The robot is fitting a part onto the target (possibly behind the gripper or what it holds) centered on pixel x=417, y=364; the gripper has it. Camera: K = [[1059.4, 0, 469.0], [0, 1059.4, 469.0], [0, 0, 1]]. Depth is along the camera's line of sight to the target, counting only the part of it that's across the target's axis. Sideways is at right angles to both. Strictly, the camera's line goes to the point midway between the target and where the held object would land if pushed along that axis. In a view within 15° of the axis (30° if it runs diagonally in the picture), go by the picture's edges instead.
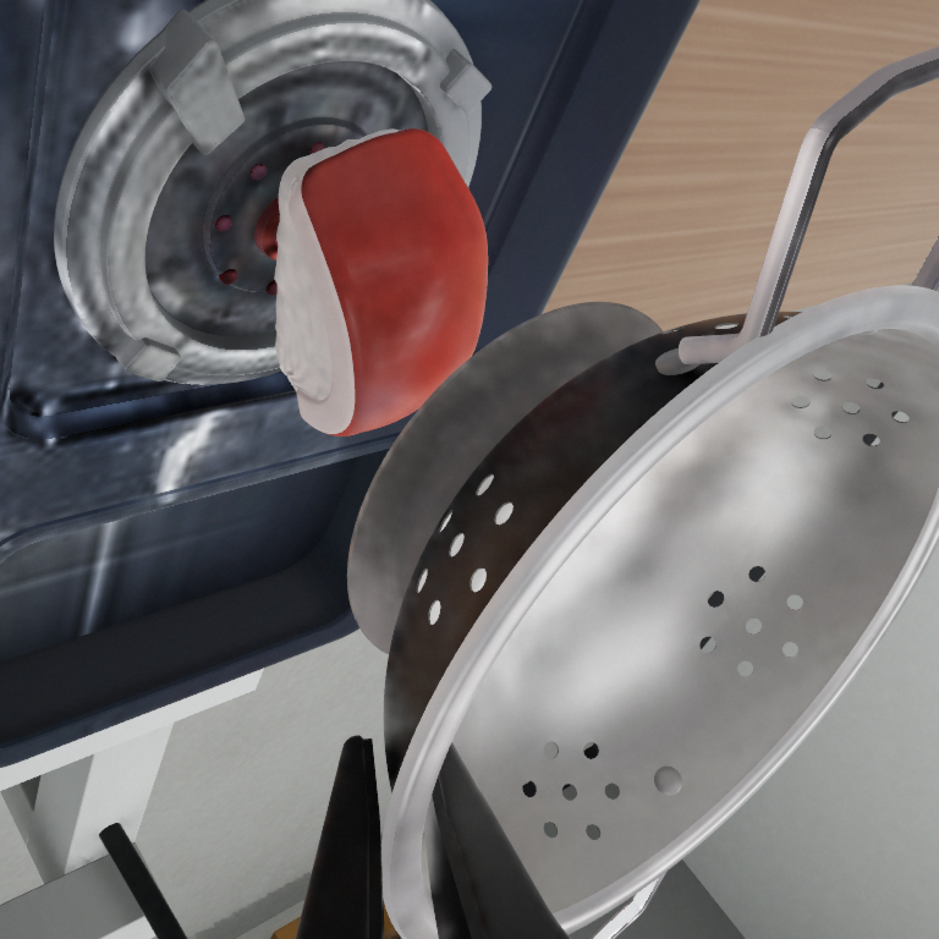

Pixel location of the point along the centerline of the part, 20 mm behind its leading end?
(619, 574)
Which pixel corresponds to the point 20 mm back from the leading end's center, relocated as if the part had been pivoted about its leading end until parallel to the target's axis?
(613, 595)
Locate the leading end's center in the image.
(523, 492)
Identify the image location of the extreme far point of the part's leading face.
(593, 565)
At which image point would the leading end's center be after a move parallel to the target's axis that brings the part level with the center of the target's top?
(393, 343)
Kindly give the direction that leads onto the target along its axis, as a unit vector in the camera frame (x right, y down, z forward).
[-0.58, -0.68, 0.44]
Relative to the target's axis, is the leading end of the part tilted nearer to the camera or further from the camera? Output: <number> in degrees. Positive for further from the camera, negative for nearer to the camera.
+11
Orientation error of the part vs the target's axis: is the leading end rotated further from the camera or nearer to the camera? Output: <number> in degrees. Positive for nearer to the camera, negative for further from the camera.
-11
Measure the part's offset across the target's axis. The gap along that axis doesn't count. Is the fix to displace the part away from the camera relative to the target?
Yes
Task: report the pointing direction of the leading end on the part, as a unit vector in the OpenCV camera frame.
[-0.60, -0.53, 0.60]
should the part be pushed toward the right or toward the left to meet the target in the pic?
toward the right
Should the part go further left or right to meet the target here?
right
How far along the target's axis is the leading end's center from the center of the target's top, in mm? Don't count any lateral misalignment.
33.7 mm
